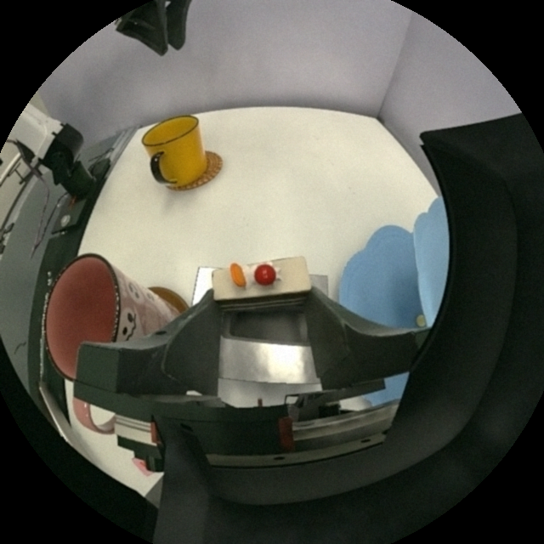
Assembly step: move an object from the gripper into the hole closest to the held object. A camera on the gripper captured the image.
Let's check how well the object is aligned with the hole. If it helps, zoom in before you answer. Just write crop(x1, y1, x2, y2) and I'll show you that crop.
crop(120, 190, 320, 390)
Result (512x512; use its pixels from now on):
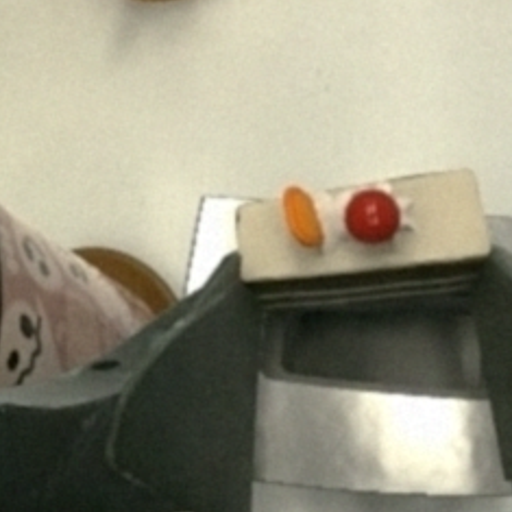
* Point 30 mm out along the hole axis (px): (396, 322)
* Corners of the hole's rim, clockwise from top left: (289, 284), (499, 298), (497, 391), (278, 378)

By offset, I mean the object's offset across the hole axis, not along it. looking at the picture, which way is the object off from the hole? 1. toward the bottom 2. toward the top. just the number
2

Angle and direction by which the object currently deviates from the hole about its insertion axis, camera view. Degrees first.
12° counterclockwise

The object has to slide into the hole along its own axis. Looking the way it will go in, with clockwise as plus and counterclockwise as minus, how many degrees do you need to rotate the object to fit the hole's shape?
+12°

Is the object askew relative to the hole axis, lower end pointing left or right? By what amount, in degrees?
Left, 1°

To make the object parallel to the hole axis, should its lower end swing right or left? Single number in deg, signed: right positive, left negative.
1
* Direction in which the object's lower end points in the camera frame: [-0.05, 0.41, 0.91]
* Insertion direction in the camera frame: [-0.03, 0.39, 0.92]
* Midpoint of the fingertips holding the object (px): (362, 234)
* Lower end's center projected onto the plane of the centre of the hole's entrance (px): (361, 272)
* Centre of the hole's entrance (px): (391, 340)
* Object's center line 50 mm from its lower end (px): (361, 200)

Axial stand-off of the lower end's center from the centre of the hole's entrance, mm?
Hard to tell when looking along the axis: probably 0 to 9 mm. A look from the side would help.
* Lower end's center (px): (361, 267)
